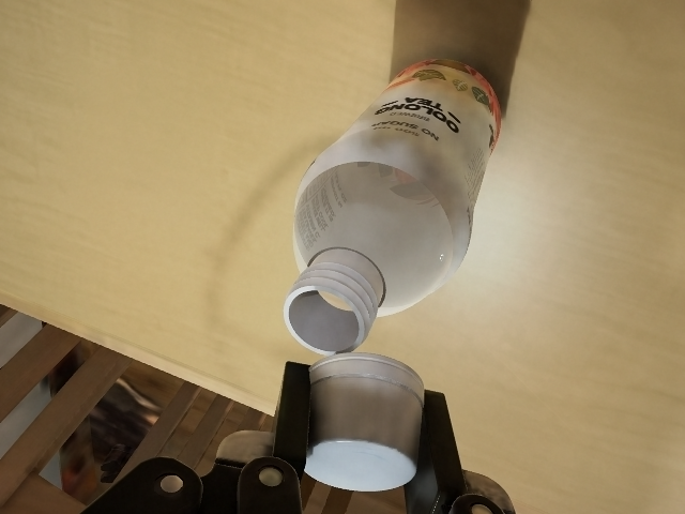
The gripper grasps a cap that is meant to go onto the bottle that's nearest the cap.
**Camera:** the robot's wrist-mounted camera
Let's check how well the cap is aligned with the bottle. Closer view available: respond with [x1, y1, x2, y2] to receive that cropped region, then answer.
[170, 194, 490, 514]
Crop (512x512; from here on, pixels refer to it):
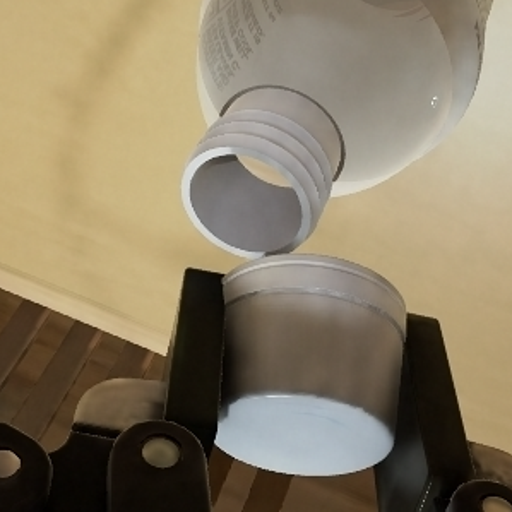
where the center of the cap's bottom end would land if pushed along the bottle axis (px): (329, 259)
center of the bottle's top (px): (244, 205)
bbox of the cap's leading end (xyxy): [214, 251, 405, 354]
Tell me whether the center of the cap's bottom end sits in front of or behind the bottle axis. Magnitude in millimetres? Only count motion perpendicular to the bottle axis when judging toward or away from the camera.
behind, 2.6 mm
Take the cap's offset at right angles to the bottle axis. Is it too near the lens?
No
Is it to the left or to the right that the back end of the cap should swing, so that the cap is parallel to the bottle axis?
left
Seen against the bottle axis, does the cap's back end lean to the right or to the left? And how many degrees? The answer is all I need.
right, 16.5°
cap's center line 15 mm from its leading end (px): (302, 389)
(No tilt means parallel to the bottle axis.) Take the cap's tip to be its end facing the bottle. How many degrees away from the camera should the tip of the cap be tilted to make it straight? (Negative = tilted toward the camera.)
10.8°
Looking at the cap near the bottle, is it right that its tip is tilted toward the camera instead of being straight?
Yes
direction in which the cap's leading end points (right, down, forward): [0.10, -0.72, 0.68]
